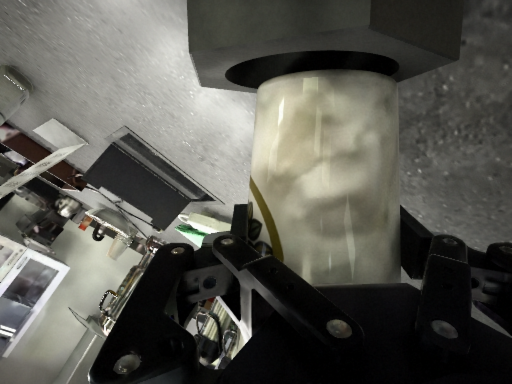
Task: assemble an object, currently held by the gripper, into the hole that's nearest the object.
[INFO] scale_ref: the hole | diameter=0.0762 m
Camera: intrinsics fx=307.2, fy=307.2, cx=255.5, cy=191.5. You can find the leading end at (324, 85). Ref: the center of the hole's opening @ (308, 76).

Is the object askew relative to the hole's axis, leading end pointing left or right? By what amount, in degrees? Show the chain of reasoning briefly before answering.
Leading end at (324, 85)
50 mm back along its center line: (320, 187)
If it were straight, that would be at (321, 187)
The difference has a component of 1.1 px left
At about 2.01 px/mm, that's 1.1 / 2.01 = 0.5 mm
Its tail end leans asin(0.5 / 50) = 1° that way, so its leading end points right
So: Right, 1°
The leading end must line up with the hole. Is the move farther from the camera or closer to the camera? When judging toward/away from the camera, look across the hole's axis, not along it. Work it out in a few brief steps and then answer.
Leading end at (324, 85), hole at (308, 76)
Gap along the axis ≈ 2.7 mm
Pushed straight in, it lands at (324, 79)
Its miss has a component of 4.5 px farther from the camera
Scale that way ≈ 0.46 px/mm
Offset = 4.5 / 0.46 = 9.8 mm
So: Closer
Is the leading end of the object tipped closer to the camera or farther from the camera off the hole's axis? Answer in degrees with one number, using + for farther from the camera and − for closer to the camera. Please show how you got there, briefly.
If it were straight, the object would be seen about 80° from end-on
It's seen about 78° from end-on
Its tail end leans 80 - 78 = 2° closer to the camera, so its leading end points farther from the camera
So: 2
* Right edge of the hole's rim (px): (396, 71)
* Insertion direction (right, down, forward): [-0.01, -0.99, -0.14]
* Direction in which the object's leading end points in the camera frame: [0.01, -0.99, -0.13]
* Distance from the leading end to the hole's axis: 12.4 mm
